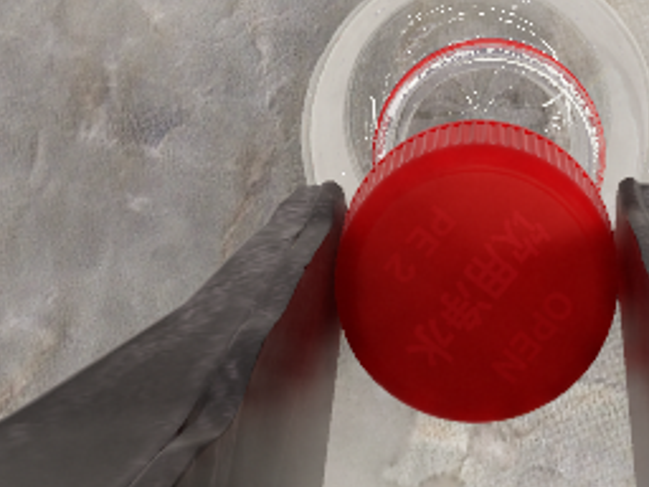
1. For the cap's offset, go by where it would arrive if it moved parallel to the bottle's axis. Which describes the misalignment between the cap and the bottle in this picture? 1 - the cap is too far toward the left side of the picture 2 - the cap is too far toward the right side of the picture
1
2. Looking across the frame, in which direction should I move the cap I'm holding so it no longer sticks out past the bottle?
To the right.
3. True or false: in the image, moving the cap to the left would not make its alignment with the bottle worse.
False
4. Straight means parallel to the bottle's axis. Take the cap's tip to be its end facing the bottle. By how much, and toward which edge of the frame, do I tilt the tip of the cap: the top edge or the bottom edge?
9° toward the bottom edge
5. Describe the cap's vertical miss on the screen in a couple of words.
Too far down
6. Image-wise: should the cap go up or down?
Up
